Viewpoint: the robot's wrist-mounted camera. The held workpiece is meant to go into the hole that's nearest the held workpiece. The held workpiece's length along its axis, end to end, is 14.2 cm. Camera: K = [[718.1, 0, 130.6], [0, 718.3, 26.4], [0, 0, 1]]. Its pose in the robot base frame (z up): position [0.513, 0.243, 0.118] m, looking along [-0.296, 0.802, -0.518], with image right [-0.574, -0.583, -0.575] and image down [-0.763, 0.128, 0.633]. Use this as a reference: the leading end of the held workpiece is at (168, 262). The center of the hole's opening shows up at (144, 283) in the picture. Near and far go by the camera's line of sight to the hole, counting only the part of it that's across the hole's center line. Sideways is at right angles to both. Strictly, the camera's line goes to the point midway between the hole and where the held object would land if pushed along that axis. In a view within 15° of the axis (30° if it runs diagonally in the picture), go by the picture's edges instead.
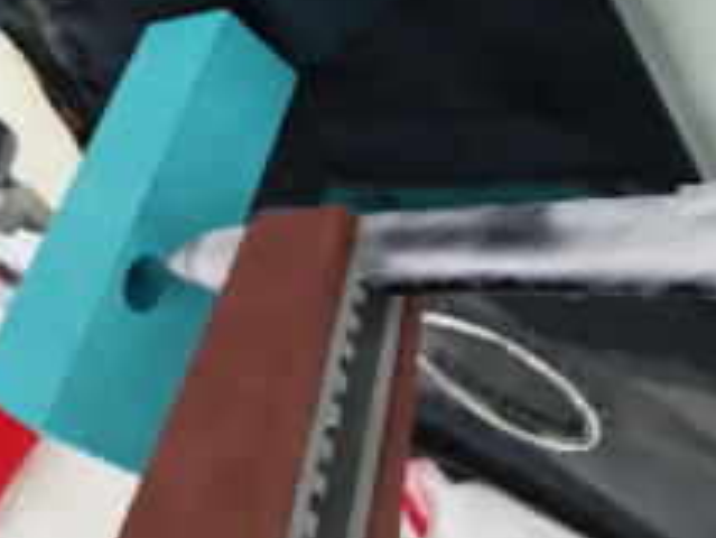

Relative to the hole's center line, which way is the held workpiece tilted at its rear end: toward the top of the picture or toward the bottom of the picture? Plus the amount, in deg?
9° up

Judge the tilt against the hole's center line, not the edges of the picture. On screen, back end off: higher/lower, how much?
Higher, 9°

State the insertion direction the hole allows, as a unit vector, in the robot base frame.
[0.00, 1.00, 0.00]

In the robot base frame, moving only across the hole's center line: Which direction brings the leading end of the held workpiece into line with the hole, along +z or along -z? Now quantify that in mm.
6 mm +z

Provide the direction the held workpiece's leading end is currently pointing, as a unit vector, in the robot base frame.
[-0.11, 0.99, 0.11]

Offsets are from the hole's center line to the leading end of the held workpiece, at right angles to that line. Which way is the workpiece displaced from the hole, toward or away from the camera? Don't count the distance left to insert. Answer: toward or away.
away

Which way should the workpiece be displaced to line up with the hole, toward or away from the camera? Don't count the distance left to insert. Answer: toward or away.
toward
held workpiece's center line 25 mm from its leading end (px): (257, 258)
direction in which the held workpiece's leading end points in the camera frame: [-0.58, 0.28, 0.77]
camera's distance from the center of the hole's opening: 15.2 cm
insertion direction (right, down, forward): [-0.58, 0.13, 0.80]
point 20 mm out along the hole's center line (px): (212, 301)
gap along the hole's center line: 3 mm
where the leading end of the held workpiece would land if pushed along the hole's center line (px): (159, 260)
